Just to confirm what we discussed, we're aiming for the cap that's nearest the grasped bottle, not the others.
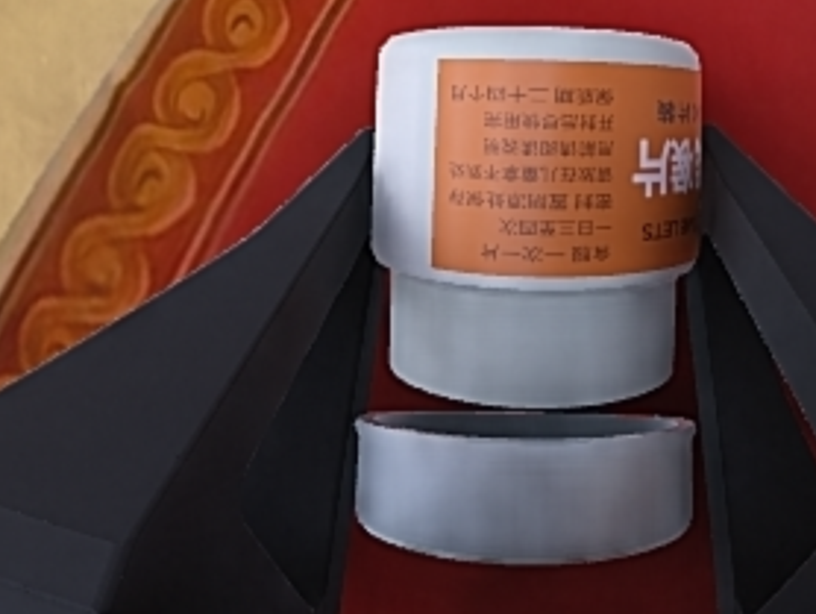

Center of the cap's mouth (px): x=525, y=424
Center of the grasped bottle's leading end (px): x=531, y=364
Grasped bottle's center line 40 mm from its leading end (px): x=539, y=60
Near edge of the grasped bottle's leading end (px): x=530, y=408
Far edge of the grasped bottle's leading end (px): x=531, y=332
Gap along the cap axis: 8.0 mm
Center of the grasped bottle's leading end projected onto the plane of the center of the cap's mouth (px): x=530, y=424
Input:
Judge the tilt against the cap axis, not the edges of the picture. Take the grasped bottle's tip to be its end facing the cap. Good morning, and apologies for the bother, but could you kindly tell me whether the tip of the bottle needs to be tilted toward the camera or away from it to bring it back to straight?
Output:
Toward
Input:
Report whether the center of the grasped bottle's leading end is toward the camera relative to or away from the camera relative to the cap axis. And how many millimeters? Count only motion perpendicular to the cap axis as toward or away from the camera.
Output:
Can't tell exactly from this view: somewhere between 12.0 mm toward and 7.0 mm away. A closer look or another angle would help.
